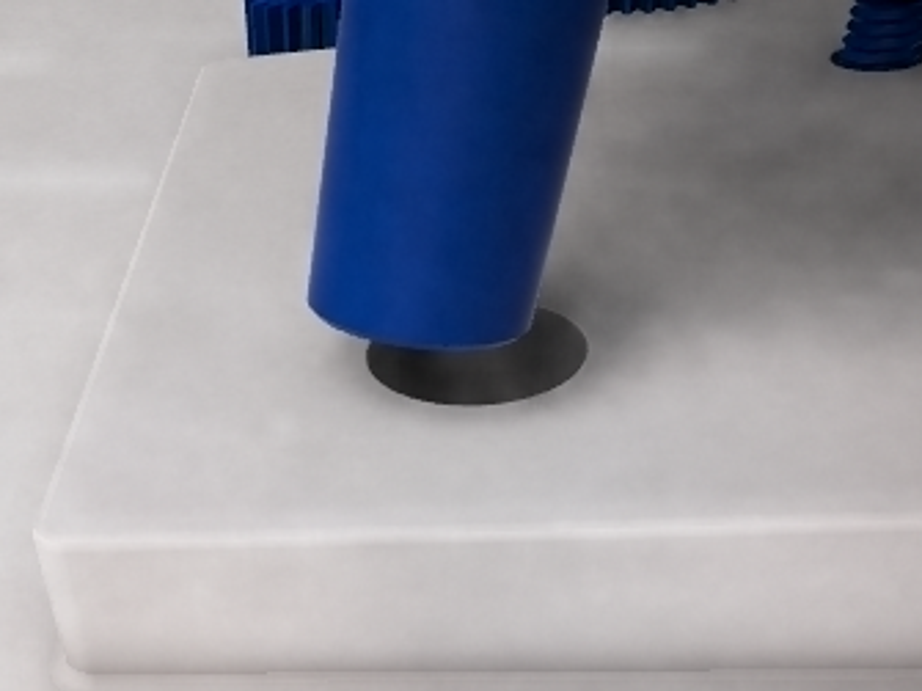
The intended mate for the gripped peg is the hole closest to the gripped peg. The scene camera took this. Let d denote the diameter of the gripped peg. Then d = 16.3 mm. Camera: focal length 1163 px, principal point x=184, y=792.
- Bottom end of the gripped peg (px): x=416, y=316
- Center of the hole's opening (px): x=475, y=348
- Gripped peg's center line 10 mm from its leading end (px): x=443, y=163
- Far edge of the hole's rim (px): x=475, y=299
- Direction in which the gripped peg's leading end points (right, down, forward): [-0.06, 0.78, 0.62]
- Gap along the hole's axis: 5.6 mm
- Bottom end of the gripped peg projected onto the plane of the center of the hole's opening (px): x=415, y=387
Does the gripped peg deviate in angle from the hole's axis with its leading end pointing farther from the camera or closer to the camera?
Closer
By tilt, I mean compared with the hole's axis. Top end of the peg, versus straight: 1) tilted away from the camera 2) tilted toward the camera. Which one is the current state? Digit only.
1
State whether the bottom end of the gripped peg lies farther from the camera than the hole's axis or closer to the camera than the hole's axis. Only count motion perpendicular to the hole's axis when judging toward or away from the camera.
Closer
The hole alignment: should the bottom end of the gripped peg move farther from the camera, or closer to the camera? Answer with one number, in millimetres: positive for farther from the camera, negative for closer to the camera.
5.8
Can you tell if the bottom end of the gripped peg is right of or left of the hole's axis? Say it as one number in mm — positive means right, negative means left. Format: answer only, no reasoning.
-4.4
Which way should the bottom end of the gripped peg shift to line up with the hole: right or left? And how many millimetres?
4.4 mm right
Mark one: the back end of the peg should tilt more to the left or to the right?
left
